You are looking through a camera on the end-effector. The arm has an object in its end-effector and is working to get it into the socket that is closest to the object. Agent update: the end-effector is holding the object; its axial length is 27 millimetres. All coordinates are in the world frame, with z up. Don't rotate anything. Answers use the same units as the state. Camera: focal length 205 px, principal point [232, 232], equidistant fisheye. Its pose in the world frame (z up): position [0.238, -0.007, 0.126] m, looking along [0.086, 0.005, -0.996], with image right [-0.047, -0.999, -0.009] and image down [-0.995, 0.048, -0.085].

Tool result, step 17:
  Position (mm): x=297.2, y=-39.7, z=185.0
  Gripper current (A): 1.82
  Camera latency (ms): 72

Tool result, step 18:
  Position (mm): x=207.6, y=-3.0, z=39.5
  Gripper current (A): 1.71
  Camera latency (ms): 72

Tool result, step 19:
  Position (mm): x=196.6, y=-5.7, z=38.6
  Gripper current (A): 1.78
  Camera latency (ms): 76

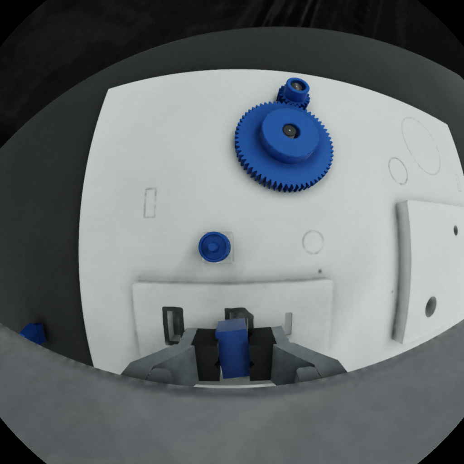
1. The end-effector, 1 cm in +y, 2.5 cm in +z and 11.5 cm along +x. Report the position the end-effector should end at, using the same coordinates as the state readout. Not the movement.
x=311.6, y=4.3, z=63.6
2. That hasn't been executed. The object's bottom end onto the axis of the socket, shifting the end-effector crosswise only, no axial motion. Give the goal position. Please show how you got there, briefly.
Now at x=196.6, y=-5.7, z=38.6
Move by x=-0.2, y=-2.5, z=0.0
x: 196.6 - 0.2 = 196.4
y: -5.7 - 2.5 = -8.2
z: 38.6 + 0.0 = 38.6
Final answer: x=196.4, y=-8.2, z=38.6
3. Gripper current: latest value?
1.78 A
